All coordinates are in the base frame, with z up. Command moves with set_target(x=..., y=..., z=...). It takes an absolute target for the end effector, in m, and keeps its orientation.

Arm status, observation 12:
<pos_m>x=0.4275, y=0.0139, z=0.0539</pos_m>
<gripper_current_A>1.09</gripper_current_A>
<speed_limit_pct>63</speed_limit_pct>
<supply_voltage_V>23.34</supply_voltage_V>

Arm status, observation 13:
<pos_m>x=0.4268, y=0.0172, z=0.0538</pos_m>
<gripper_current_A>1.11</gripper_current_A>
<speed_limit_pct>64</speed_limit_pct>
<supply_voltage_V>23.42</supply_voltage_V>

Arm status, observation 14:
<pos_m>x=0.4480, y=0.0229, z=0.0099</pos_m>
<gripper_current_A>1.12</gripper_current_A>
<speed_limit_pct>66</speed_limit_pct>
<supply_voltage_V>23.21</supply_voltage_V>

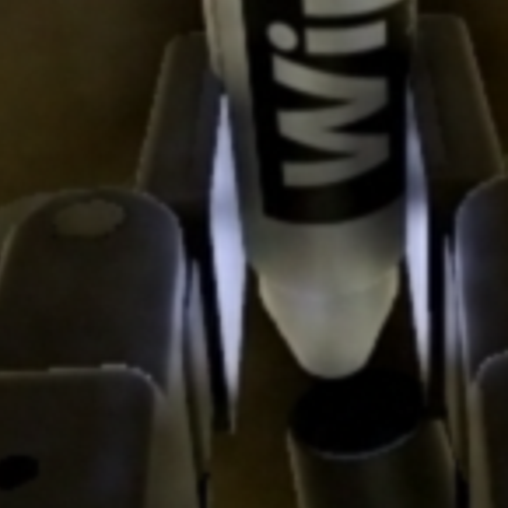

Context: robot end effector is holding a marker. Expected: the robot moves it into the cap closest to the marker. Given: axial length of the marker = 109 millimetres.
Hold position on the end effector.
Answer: set_target(x=0.4480, y=0.0229, z=0.0099)
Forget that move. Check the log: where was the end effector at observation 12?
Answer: x=0.4275, y=0.0139, z=0.0539
